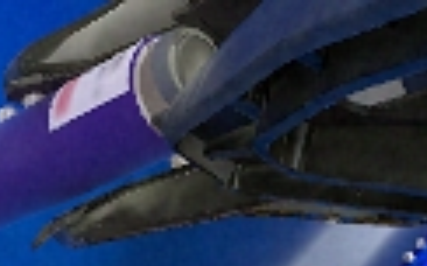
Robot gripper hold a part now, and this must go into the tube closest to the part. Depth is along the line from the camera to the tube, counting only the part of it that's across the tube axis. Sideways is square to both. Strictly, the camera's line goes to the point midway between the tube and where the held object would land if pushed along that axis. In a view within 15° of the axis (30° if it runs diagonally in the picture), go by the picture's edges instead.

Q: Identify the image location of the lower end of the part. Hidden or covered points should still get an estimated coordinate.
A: (178, 73)

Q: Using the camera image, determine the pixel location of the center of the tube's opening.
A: (176, 91)

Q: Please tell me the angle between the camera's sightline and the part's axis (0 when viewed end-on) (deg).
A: 46°

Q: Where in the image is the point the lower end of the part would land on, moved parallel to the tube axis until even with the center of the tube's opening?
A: (166, 80)

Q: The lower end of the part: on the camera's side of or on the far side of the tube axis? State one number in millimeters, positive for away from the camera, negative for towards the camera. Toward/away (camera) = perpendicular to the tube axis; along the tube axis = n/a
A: -0.7
